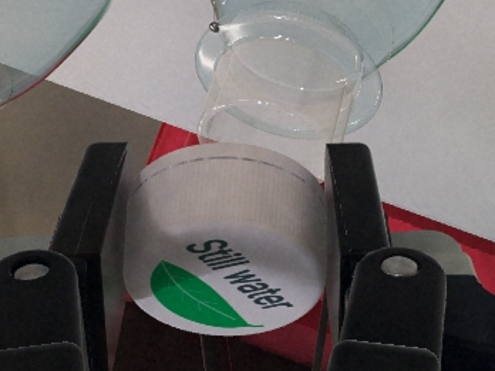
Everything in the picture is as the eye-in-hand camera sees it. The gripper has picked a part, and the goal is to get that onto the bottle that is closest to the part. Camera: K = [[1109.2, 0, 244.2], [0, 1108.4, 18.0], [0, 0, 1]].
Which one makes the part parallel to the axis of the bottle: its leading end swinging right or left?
right
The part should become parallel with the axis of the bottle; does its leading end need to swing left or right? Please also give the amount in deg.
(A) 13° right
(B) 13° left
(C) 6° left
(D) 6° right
A
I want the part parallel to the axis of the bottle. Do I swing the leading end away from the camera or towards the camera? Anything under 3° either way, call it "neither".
towards
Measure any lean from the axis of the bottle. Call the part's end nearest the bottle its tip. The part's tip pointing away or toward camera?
away
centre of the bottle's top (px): (266, 148)
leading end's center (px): (227, 205)
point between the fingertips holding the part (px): (227, 189)
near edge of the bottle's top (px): (279, 106)
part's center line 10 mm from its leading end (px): (225, 256)
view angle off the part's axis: 53°
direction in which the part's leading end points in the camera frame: [0.02, -0.69, 0.72]
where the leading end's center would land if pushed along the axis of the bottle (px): (246, 142)
